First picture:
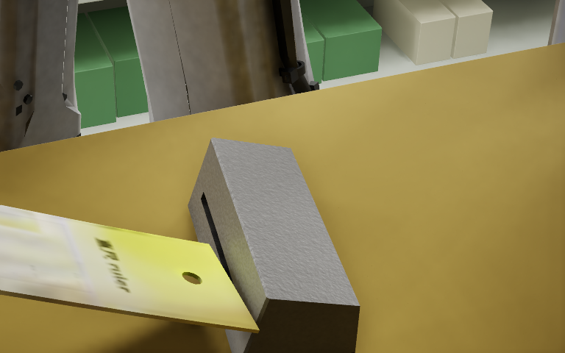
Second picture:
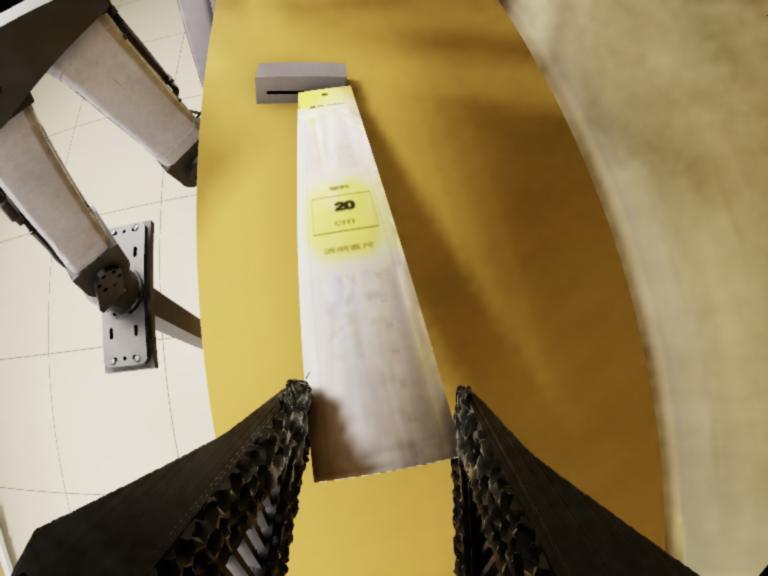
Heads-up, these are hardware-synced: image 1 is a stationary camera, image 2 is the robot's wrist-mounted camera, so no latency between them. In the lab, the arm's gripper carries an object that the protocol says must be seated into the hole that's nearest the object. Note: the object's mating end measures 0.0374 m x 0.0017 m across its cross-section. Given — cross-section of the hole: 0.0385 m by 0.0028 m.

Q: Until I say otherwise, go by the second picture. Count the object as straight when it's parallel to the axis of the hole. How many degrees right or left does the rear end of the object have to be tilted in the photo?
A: 2° left.

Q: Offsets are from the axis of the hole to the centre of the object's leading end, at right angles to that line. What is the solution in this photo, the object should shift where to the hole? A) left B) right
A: A

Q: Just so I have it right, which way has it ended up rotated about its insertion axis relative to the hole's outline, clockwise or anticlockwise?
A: Anticlockwise

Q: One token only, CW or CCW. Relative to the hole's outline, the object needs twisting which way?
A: CW

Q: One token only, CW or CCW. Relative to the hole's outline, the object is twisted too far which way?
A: CCW

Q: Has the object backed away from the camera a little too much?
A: No

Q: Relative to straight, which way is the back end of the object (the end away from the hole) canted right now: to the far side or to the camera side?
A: Camera side

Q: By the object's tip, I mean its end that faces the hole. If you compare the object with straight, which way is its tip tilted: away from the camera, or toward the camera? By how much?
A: Away from the camera, 10 degrees
